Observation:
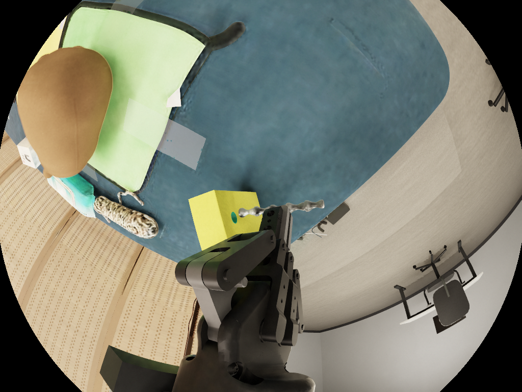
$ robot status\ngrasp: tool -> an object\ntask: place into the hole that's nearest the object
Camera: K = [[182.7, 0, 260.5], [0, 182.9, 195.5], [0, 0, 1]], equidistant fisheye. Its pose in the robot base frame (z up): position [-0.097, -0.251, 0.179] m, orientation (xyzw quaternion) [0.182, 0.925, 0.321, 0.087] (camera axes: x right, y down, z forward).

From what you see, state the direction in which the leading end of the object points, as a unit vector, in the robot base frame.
[0.97, 0.02, -0.25]
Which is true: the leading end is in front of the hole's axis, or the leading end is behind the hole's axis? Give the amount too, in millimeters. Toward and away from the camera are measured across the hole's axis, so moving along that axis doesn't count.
Can't tell exactly from this view: somewhere between 0 mm and 10 mm behind. A closer look or another angle would help.
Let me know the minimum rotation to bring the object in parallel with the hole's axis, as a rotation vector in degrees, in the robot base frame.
[0, -15, -1]
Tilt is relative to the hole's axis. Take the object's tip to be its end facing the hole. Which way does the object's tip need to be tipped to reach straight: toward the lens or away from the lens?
Toward the lens, by 12°.
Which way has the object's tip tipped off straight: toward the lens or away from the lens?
Away from the lens, by 12°.
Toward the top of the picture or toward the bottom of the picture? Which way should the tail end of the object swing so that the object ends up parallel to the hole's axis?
Up
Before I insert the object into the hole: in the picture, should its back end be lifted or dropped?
Lifted
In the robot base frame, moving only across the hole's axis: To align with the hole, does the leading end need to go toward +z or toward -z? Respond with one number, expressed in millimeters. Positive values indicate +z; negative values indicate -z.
4
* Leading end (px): [240, 212]
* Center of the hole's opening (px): [234, 217]
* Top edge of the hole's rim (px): [232, 212]
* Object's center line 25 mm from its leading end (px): [262, 210]
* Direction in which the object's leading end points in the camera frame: [-0.87, 0.13, 0.48]
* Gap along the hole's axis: 7 mm
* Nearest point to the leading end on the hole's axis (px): [240, 215]
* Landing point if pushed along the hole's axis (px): [234, 214]
